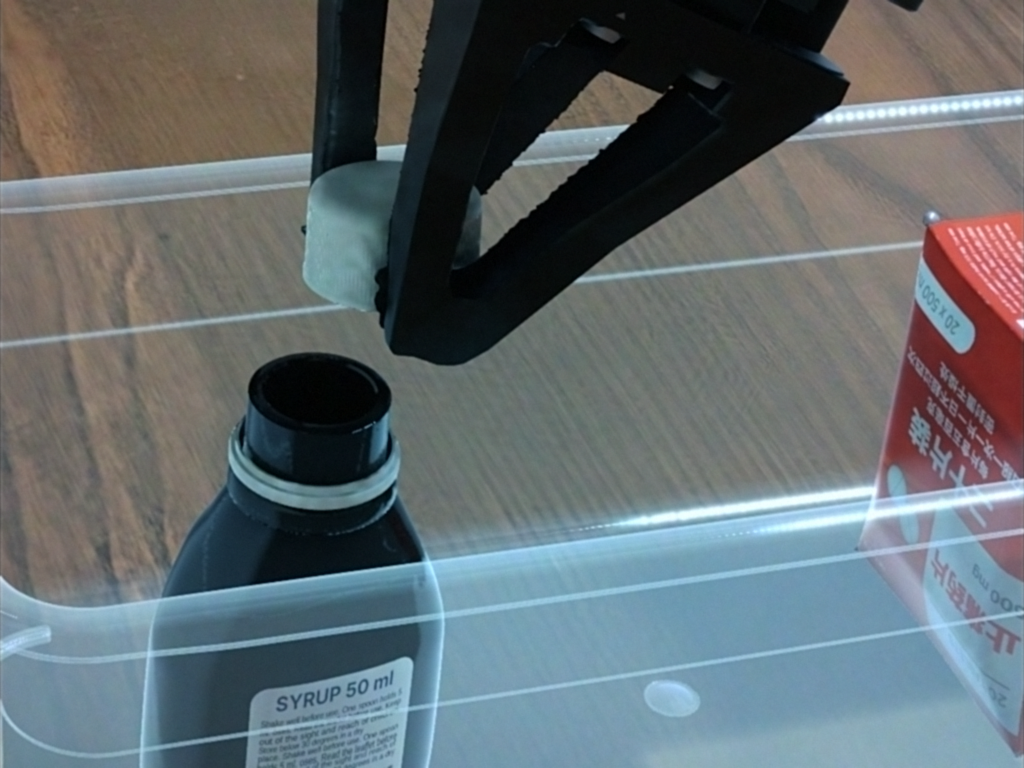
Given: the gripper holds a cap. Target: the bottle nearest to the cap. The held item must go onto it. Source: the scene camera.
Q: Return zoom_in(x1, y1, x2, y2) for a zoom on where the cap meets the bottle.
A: zoom_in(120, 0, 610, 490)
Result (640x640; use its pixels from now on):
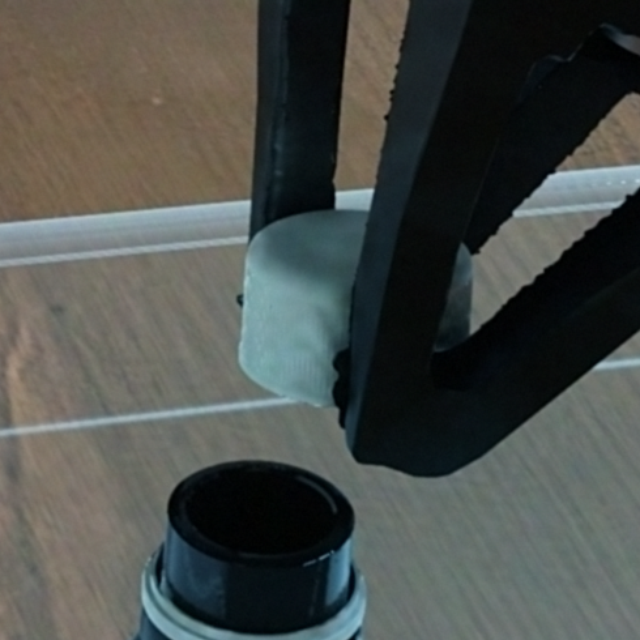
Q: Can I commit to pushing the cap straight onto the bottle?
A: No. Swing the cap's rear end 2.8° right and 8.8° towards the camera, pivoting on its bottom. Shift the cap 9.9 mm left and 8.0 mm towards the camera. Then slide it straight on.
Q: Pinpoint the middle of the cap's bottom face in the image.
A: [354, 363]
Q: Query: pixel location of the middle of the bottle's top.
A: [261, 509]
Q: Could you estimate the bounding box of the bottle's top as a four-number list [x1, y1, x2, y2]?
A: [168, 456, 355, 565]
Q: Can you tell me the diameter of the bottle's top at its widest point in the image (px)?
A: 188
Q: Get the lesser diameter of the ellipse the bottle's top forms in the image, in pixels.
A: 108
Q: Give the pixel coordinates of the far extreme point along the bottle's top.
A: [268, 456]
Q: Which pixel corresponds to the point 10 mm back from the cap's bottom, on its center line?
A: [358, 291]
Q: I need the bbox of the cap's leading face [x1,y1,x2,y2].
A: [239, 317, 469, 411]
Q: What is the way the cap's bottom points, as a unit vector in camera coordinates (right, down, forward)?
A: [-0.07, 0.90, 0.44]
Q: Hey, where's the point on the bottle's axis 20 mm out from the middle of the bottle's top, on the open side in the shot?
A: [274, 380]
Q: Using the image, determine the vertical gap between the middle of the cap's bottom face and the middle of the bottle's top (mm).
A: 18.7
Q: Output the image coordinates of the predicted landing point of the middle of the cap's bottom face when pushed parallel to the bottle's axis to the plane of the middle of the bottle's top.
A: [341, 482]
